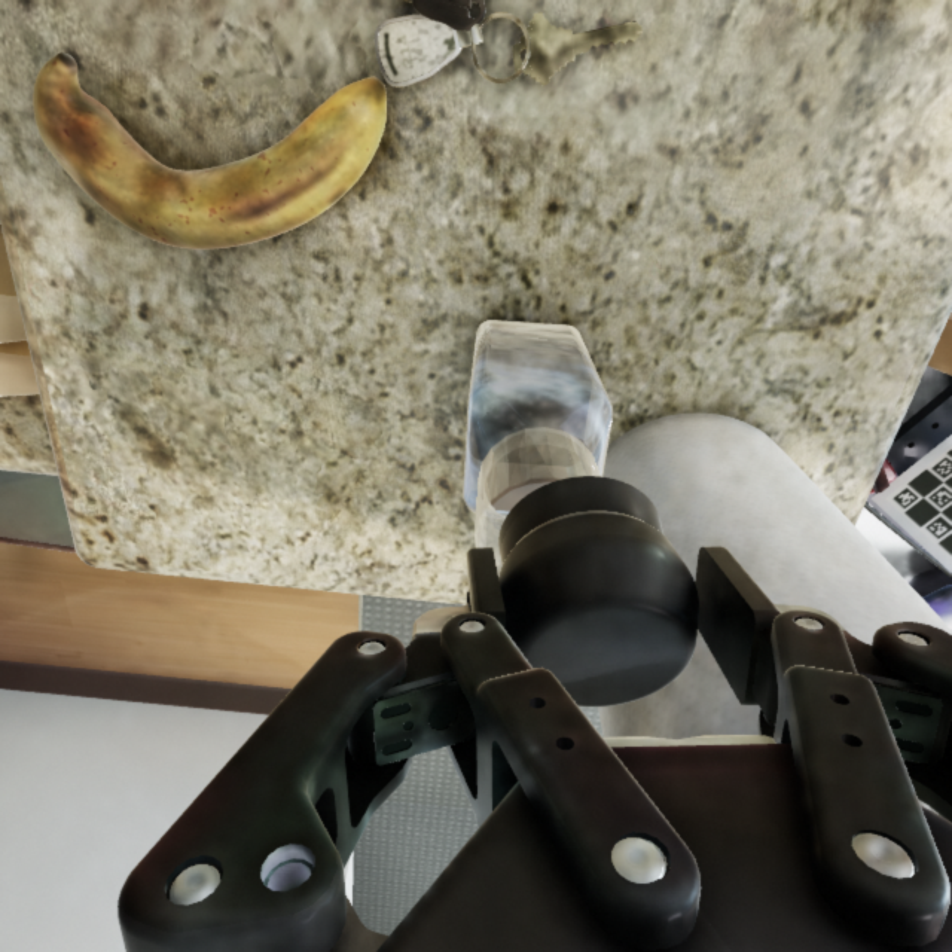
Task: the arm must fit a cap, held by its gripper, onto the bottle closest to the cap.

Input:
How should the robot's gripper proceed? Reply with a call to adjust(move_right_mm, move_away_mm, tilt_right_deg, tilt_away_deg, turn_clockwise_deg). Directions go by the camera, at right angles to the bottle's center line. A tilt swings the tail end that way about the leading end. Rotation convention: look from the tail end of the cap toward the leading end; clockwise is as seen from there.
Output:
adjust(-10.1, 4.1, 0, -11, 0)
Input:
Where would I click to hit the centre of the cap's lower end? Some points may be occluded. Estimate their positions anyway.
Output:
(579, 538)
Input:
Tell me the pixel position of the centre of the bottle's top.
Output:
(545, 543)
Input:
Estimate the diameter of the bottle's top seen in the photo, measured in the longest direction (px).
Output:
139
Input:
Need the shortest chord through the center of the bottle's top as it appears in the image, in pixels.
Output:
115
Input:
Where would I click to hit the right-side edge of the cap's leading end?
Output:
(660, 526)
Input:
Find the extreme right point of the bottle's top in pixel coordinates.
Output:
(616, 533)
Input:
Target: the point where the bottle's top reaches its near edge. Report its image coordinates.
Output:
(534, 482)
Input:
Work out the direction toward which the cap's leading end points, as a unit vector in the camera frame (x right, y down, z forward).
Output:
[-0.02, -0.62, 0.79]
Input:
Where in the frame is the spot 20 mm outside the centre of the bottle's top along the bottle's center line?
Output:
(550, 583)
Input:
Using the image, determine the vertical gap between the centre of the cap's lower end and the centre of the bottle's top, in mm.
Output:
6.3
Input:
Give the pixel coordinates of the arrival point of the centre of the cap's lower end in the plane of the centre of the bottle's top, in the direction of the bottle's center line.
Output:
(576, 527)
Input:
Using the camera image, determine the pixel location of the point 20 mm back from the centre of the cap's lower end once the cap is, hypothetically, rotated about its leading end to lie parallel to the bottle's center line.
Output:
(587, 579)
